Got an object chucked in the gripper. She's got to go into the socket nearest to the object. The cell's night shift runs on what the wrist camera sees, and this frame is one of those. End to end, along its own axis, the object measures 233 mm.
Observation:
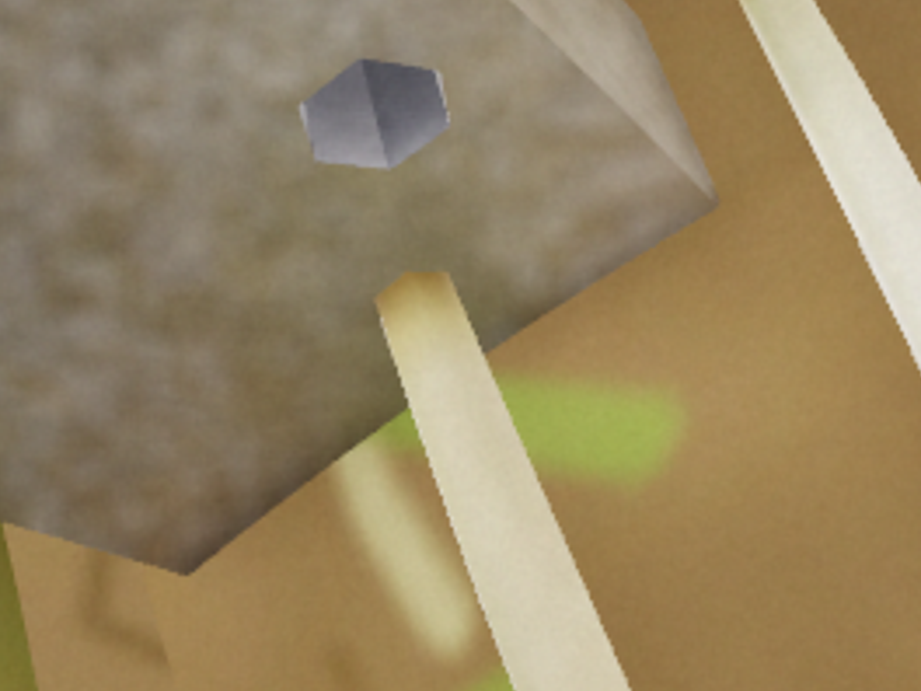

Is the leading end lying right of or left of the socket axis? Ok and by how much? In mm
0.4 mm left

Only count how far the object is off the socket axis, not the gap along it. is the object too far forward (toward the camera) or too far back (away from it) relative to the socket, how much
too far back, 2.1 mm
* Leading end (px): (413, 297)
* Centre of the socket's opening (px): (376, 115)
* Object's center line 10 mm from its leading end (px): (479, 454)
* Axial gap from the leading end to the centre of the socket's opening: 11.3 mm
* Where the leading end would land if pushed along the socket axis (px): (375, 145)
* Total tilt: 6 degrees
